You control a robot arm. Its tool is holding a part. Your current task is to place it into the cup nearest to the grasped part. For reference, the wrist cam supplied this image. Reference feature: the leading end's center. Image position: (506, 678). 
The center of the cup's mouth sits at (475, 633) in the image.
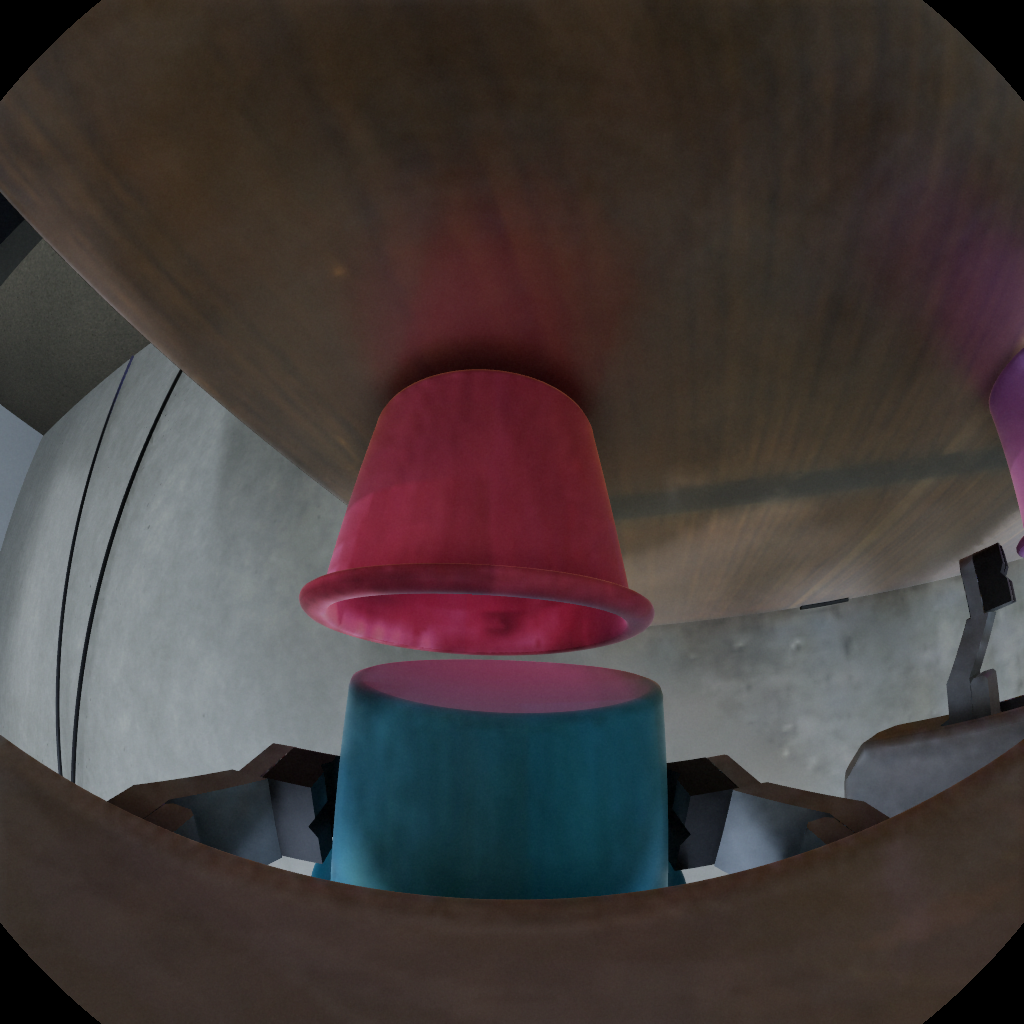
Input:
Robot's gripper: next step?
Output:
Tilt the part's back end 14 deg towards the camera, pivoting on its leading end. Shift the part 6 mm left and 6 mm away from the camera. Then slide it straight in.
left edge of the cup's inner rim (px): (332, 624)
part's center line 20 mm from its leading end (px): (502, 777)
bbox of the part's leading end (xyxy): [349, 658, 662, 716]
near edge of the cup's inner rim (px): (469, 595)
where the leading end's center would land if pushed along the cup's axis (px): (507, 629)
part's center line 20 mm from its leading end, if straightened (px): (504, 784)
